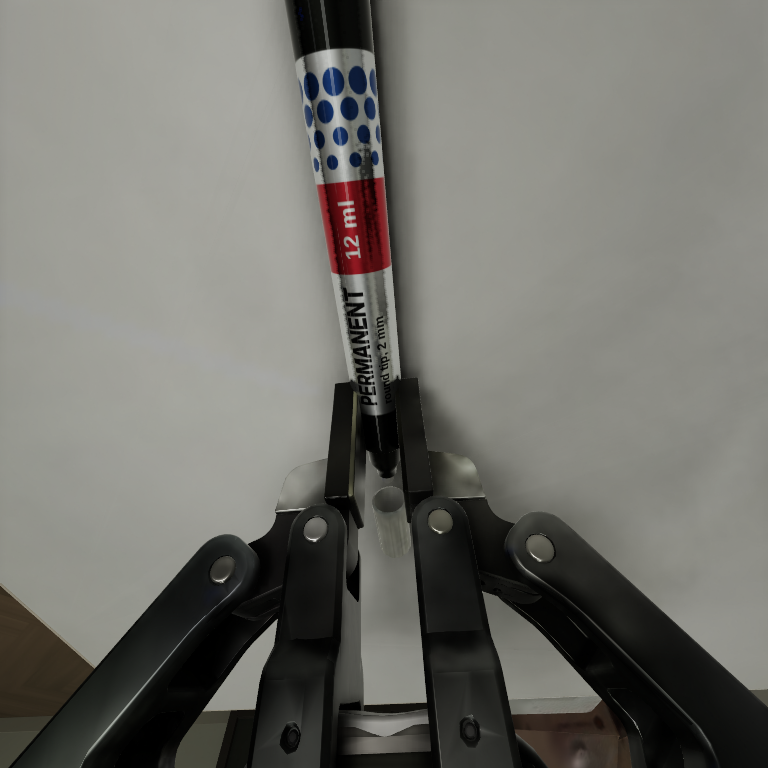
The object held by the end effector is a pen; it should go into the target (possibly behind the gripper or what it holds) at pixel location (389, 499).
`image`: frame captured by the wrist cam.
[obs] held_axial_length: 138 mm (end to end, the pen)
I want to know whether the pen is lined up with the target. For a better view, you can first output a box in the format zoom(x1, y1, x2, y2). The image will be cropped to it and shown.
zoom(330, 430, 450, 550)
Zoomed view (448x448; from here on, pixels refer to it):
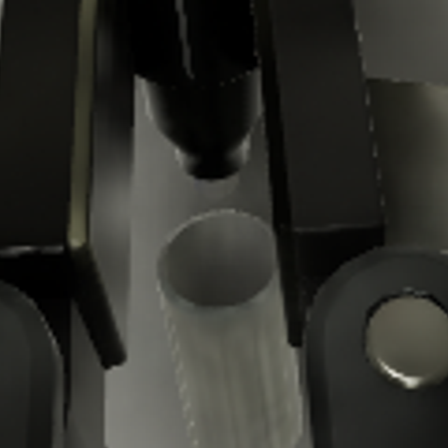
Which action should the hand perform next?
It's lined up and straight, so push it straight in.
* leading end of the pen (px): (218,199)
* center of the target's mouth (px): (220,259)
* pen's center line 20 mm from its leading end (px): (198,42)
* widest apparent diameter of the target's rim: 115 px
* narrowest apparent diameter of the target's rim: 91 px
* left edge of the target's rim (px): (163,268)
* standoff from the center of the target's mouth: 9.0 mm
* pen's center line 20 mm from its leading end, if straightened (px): (195,42)
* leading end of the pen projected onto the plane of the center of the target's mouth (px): (227,261)
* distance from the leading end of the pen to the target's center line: 0.8 mm
